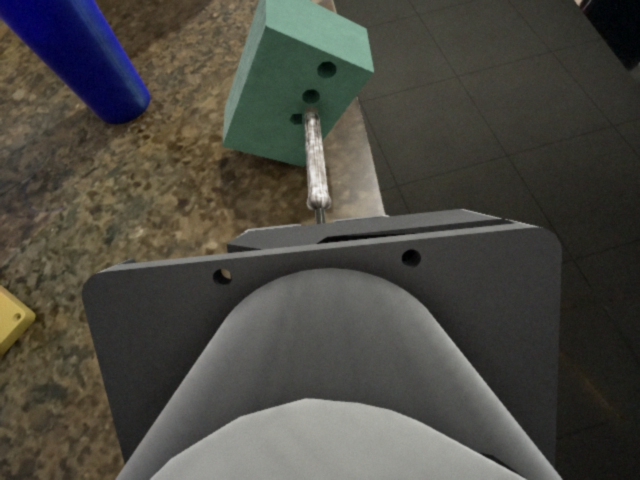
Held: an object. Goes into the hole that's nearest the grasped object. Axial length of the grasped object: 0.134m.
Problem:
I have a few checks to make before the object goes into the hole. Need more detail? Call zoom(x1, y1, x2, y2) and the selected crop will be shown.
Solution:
zoom(270, 50, 370, 150)
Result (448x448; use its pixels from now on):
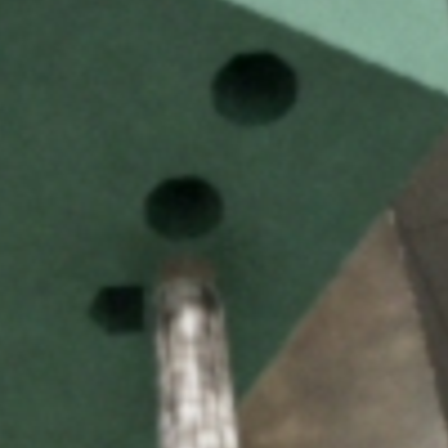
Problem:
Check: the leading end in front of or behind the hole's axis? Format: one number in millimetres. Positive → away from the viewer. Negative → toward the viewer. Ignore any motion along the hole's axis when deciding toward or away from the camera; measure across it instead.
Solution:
6.9
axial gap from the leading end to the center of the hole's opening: 4.3 mm
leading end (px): (182, 269)
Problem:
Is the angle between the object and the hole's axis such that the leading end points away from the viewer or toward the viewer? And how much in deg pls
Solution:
toward, 0.1°
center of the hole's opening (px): (183, 209)
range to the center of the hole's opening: 22.7 cm
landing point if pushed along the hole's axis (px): (181, 247)
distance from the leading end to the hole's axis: 6.9 mm
